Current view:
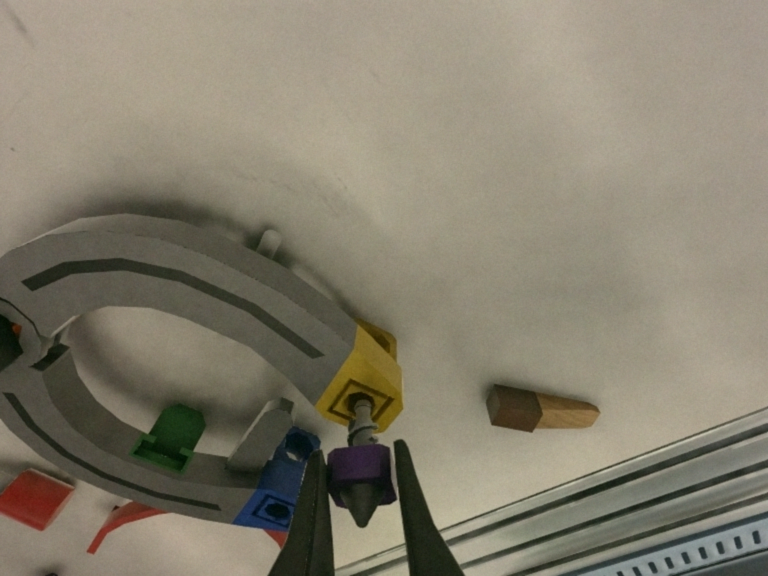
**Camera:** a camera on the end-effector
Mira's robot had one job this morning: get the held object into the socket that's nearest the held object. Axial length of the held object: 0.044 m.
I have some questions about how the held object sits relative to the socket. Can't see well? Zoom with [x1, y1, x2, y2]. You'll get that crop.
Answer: [290, 360, 420, 490]
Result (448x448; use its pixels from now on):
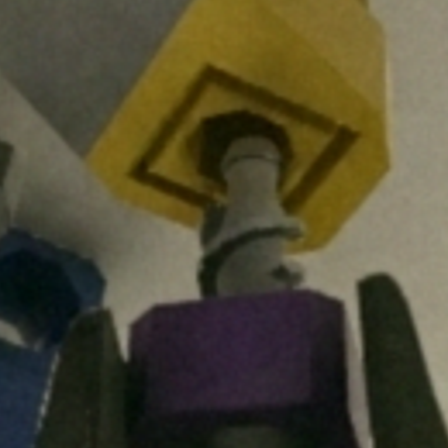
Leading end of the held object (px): x=252, y=148
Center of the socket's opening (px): x=239, y=155
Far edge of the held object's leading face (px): x=250, y=164
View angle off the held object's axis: 55 degrees
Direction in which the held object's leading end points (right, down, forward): [-0.03, -0.64, 0.77]
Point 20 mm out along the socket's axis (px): x=223, y=299
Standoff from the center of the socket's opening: 2 mm
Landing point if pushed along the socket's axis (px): x=254, y=133
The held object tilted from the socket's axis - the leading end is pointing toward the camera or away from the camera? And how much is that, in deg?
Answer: 10 degrees toward
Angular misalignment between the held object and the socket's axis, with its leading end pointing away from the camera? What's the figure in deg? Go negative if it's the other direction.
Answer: -10
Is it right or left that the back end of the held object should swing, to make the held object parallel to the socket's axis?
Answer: Left
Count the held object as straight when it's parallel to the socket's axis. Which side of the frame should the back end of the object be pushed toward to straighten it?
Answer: Left
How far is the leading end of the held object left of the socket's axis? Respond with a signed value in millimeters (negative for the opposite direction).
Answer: -1
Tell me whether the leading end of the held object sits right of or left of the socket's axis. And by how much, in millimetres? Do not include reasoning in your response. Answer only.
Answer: 1 mm right
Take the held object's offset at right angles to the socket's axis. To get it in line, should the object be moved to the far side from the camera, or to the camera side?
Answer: To the far side from the camera, 4 mm.
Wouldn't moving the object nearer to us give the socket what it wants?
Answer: No
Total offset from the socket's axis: 4 mm
